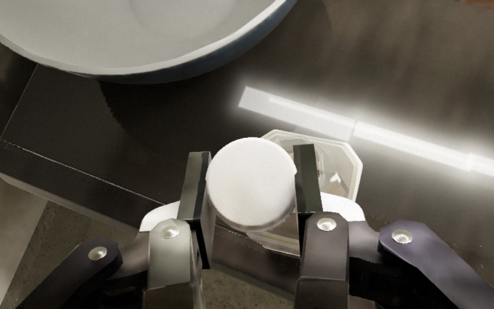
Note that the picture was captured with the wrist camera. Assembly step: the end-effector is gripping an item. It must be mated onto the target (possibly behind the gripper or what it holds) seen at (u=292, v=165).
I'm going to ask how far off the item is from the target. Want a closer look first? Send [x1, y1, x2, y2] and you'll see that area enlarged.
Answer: [160, 70, 360, 270]
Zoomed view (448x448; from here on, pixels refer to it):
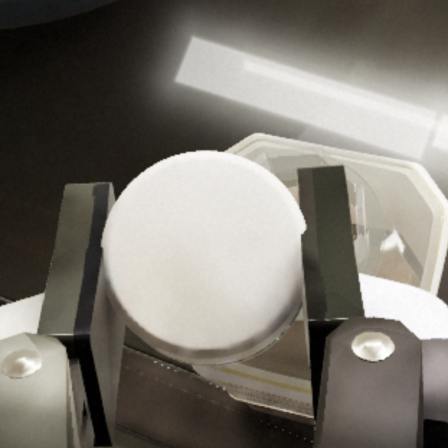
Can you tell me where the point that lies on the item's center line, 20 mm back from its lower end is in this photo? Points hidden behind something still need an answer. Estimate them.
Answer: (203, 256)
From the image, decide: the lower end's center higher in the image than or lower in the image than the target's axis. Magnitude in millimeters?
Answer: lower, 12.3 mm
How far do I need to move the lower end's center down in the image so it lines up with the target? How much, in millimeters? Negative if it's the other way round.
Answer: -12.3
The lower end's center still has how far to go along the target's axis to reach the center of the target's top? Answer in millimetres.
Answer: Hard to tell from nearly end-on: roughly 12 to 32 mm. A side view would help.
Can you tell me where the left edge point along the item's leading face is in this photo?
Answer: (115, 270)
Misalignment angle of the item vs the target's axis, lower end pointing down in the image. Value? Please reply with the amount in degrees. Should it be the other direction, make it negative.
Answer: -5
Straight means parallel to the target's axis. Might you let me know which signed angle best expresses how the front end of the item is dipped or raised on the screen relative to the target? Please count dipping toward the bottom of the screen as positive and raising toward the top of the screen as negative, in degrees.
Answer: -5°
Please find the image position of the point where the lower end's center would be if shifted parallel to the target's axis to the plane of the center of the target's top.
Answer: (224, 284)
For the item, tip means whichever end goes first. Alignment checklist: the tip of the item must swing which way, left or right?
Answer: right
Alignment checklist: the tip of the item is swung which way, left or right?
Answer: left
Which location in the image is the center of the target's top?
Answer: (295, 214)
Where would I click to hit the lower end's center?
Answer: (212, 268)
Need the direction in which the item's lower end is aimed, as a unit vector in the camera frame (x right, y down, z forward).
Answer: [0.08, 0.16, 0.98]
